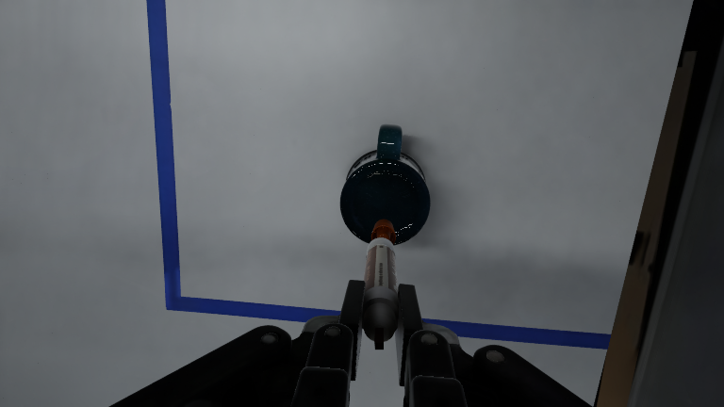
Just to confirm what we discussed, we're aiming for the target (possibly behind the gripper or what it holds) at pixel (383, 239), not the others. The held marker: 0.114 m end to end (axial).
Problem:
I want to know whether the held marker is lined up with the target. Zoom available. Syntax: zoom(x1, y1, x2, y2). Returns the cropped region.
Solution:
zoom(320, 210, 420, 310)
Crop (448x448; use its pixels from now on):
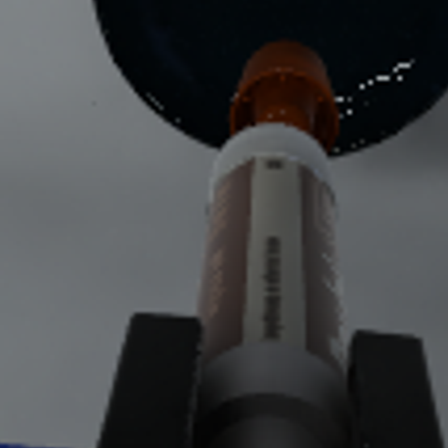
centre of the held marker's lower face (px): (272, 182)
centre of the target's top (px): (283, 133)
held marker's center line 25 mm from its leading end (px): (271, 237)
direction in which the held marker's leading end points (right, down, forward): [0.06, -0.16, 0.99]
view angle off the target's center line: 19 degrees
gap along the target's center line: 23.3 mm
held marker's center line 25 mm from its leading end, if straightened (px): (270, 250)
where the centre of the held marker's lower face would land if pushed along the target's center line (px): (273, 130)
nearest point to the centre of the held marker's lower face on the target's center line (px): (283, 185)
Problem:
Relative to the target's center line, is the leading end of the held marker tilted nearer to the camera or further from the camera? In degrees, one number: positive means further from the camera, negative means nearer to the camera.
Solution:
+4
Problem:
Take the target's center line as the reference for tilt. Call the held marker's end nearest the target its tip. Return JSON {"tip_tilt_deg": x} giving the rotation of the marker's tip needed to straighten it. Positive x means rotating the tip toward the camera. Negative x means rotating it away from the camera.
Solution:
{"tip_tilt_deg": 4}
